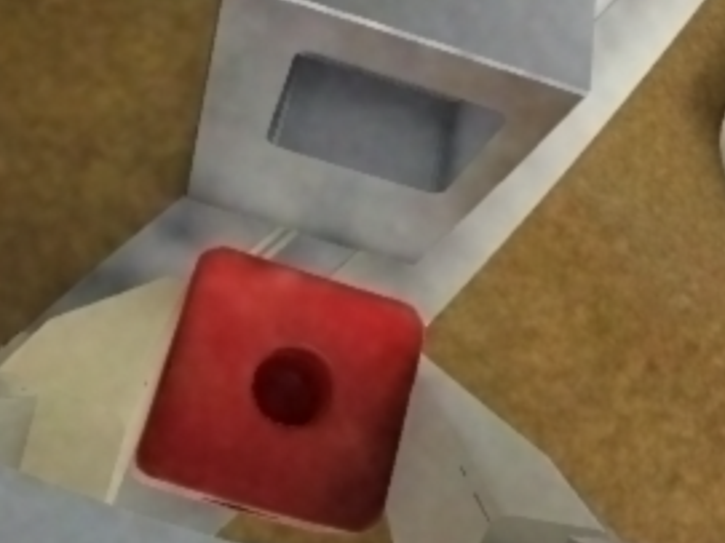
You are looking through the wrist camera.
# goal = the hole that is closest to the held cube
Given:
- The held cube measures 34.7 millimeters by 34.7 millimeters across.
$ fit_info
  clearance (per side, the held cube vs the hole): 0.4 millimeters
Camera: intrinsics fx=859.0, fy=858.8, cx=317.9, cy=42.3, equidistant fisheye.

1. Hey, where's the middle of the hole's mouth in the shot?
(377, 130)
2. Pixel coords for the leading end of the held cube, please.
(297, 300)
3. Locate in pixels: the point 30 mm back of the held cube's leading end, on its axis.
(247, 479)
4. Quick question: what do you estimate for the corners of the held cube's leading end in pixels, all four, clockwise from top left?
(209, 234), (432, 304), (365, 348), (185, 292)
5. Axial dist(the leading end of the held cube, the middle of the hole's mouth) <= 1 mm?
No
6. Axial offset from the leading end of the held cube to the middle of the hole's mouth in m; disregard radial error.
0.0315 m
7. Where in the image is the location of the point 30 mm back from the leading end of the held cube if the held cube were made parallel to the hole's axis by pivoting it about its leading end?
(249, 480)
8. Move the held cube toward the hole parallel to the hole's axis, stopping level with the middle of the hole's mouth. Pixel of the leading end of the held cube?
(340, 132)
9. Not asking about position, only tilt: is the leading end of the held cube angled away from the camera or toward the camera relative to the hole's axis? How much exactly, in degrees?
Away, 1°
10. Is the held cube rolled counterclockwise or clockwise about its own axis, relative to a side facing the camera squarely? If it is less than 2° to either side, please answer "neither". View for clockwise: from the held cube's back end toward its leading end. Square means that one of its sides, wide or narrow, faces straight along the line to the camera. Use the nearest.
Clockwise
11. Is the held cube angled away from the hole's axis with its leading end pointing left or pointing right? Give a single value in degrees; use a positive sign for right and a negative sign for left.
0
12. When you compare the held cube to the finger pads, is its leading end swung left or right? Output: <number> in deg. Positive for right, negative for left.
0
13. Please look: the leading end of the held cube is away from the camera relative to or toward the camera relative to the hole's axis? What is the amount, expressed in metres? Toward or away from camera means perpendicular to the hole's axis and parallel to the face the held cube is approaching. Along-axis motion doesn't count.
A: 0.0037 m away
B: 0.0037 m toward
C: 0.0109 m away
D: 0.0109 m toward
A
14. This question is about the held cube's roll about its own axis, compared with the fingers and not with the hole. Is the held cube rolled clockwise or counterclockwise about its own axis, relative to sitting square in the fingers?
Clockwise
